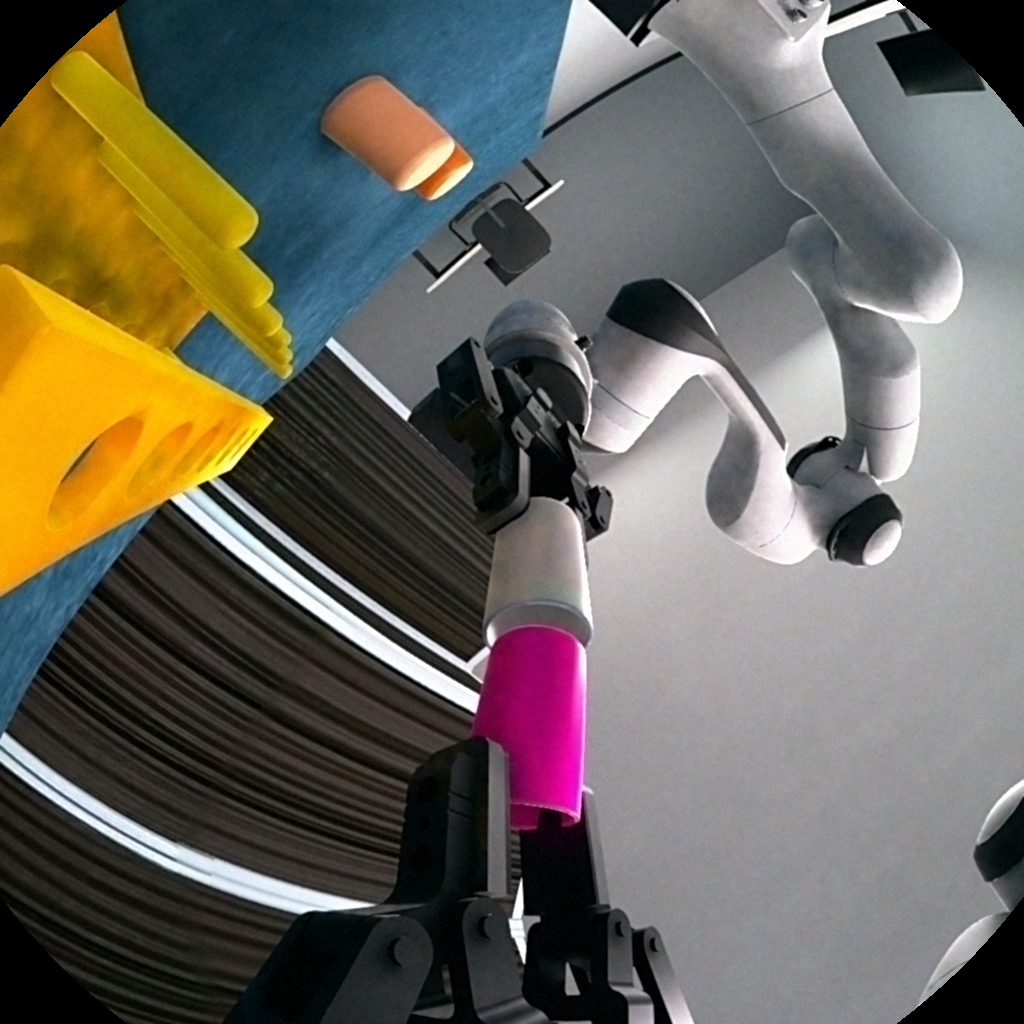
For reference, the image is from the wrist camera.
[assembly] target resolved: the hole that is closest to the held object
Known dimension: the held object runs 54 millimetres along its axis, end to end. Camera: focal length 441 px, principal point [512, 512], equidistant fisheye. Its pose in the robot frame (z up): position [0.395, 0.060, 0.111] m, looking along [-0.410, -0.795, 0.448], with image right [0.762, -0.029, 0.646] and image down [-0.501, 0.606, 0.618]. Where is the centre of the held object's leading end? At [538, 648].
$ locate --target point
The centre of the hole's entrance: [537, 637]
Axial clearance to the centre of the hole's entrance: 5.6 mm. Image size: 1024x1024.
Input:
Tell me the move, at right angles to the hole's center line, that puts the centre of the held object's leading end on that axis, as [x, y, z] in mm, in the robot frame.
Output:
[-1.2, 0.0, 1.0]
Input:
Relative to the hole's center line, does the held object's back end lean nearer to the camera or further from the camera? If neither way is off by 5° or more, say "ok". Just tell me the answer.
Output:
ok
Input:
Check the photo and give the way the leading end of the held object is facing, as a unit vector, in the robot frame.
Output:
[0.06, -1.00, 0.05]
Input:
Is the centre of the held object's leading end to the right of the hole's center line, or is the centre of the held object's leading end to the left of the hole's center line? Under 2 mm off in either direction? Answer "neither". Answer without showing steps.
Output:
neither
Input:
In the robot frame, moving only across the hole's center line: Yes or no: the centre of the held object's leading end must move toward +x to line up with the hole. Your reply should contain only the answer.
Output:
No
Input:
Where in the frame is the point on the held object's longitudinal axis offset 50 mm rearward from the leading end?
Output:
[523, 802]
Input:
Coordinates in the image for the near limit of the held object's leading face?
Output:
[538, 621]
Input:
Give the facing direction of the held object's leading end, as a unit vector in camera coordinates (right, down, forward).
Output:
[0.11, -0.60, 0.79]
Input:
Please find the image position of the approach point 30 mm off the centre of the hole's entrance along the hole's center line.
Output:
[537, 719]
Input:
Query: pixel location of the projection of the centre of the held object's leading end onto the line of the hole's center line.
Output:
[537, 651]
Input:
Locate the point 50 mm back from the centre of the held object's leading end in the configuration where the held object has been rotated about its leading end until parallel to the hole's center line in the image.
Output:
[538, 803]
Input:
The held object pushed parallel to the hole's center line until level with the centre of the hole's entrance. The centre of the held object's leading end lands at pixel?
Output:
[538, 634]
